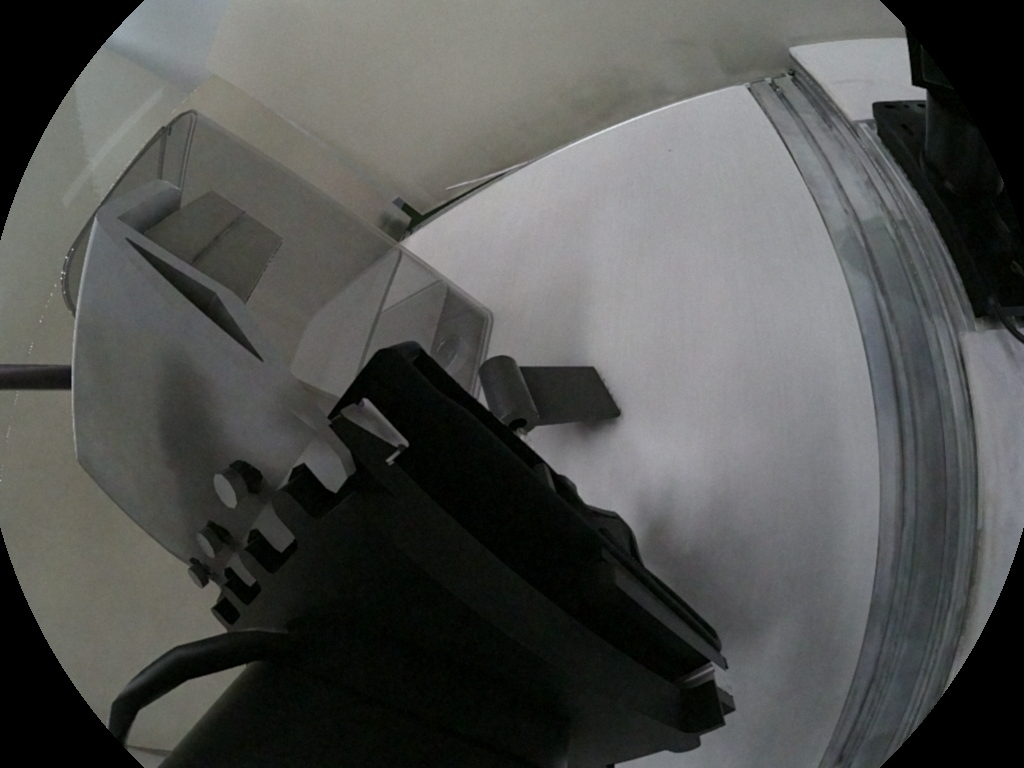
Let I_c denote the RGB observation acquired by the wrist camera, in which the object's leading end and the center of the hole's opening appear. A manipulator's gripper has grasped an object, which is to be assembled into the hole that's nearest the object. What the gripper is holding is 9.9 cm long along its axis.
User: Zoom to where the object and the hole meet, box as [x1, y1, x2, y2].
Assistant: [460, 360, 560, 460]
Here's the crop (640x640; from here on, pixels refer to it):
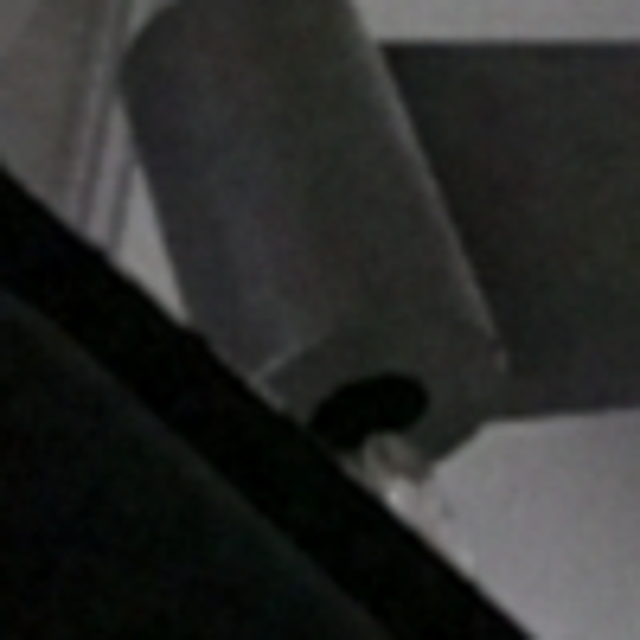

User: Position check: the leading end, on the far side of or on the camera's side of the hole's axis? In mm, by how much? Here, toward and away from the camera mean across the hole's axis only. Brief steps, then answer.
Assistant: Leading end at (380, 441), hole at (368, 413)
Gap along the axis ≈ 8.1 mm
Pushed straight in, it lands at (352, 363)
Its miss has a component of 52.8 px towards the camera
Scale that way ≈ 6.89 px/mm
Offset = 52.8 / 6.89 = 7.7 mm
Final answer: Camera's side, 7.7 mm

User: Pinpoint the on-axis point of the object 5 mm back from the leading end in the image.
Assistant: (397, 486)

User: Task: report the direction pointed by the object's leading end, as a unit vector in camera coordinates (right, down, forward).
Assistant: [-0.26, -0.62, 0.74]

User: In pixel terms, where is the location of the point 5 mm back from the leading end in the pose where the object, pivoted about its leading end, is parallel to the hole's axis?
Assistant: (398, 491)

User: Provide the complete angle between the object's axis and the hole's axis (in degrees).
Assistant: 7°
